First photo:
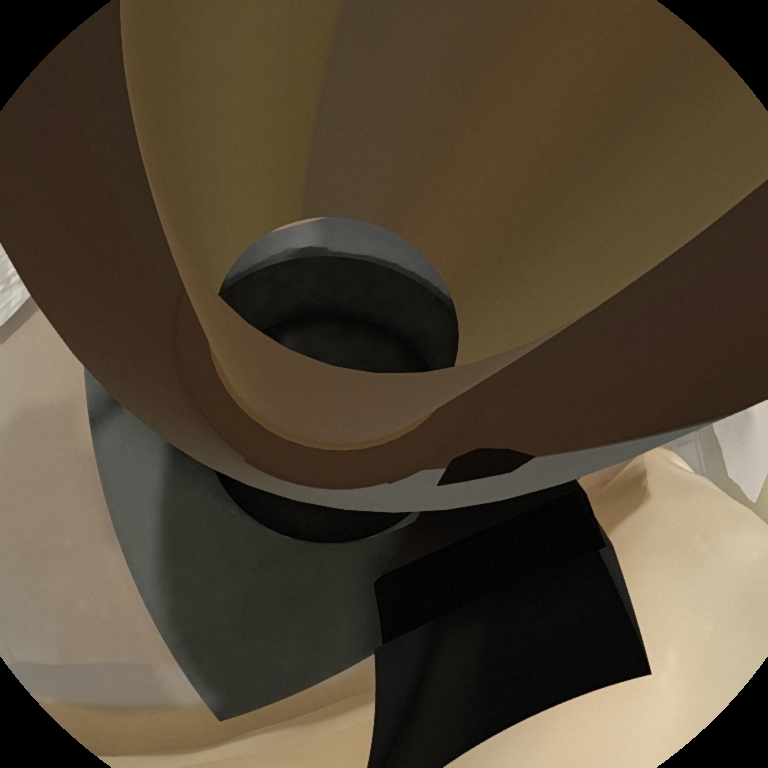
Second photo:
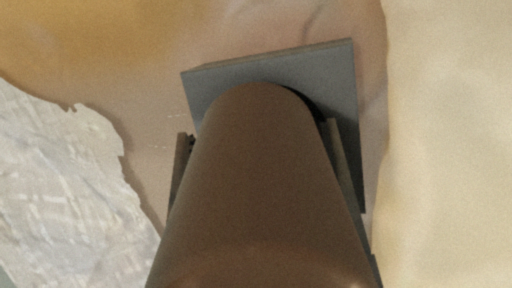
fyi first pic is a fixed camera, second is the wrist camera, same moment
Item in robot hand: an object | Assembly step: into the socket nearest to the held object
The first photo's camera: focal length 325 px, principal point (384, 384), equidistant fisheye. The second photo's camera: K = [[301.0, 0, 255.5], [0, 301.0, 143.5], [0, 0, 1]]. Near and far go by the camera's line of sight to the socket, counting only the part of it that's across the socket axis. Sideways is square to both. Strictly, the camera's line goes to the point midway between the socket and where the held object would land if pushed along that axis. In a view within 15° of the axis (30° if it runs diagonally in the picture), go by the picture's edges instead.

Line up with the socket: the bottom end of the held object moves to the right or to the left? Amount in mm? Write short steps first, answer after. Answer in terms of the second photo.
Leading end at (258, 138), socket at (271, 140)
Gap along the axis ≈ 6.7 mm
Pushed straight in, it lands at (261, 133)
Its miss has a component of 12.4 px to the left
Scale that way ≈ 1.95 px/mm
Offset = 12.4 / 1.95 = 6.4 mm
=> 6.4 mm right
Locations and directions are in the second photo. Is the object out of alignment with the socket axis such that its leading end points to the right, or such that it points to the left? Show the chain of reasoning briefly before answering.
Leading end at (258, 138)
50 mm back along its center line: (258, 194)
If it were straight, that would be at (222, 191)
The difference has a component of 32.6 px to the right
At about 2.92 px/mm, that's 32.6 / 2.92 = 11.2 mm
Its rear end leans asin(11.2 / 50) = 13° that way, so its leading end points to the left
=> left
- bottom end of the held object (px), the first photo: (341, 312)
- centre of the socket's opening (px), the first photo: (330, 365)
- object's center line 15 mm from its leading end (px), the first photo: (359, 260)
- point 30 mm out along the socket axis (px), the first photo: (344, 211)
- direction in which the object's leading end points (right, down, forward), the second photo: [0.00, -0.40, 0.92]
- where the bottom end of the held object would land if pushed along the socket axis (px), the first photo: (339, 336)
